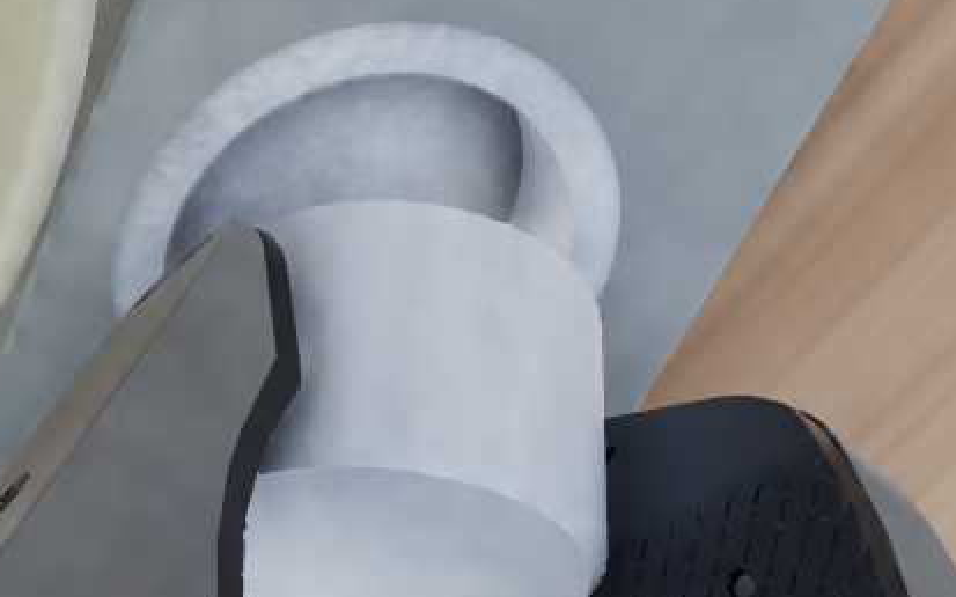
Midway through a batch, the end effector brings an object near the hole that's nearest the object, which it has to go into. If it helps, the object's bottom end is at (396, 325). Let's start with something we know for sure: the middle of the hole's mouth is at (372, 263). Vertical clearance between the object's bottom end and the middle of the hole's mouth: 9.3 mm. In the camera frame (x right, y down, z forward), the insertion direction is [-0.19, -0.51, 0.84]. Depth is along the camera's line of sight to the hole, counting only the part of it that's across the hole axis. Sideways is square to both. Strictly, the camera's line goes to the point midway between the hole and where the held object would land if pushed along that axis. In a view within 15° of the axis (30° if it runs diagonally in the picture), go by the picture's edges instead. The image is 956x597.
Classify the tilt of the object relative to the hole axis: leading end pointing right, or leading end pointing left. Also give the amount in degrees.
right, 24 degrees
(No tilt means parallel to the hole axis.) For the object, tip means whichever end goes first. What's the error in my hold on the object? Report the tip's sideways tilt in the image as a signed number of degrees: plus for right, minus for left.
24°
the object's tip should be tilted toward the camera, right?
no
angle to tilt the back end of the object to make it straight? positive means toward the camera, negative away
+13°
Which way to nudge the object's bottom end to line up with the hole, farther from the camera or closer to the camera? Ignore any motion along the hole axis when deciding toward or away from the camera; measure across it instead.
closer
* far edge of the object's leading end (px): (461, 425)
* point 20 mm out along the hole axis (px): (432, 389)
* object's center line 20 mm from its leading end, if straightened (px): (463, 467)
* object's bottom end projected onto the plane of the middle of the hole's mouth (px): (370, 270)
